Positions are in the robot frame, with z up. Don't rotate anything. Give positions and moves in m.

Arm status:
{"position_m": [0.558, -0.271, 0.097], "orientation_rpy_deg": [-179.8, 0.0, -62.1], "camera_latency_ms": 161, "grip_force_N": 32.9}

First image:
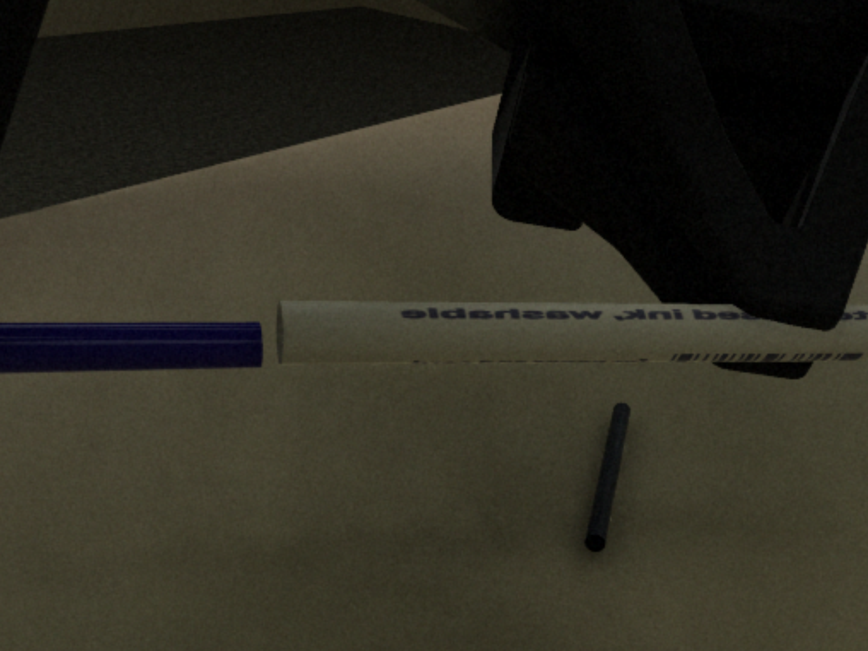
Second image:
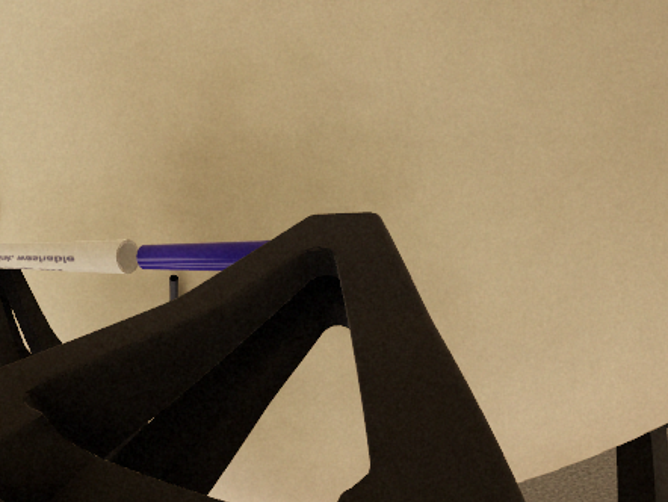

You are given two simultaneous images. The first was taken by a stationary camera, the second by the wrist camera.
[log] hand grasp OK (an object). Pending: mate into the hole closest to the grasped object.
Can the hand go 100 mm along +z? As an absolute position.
[0.558, -0.271, 0.197]
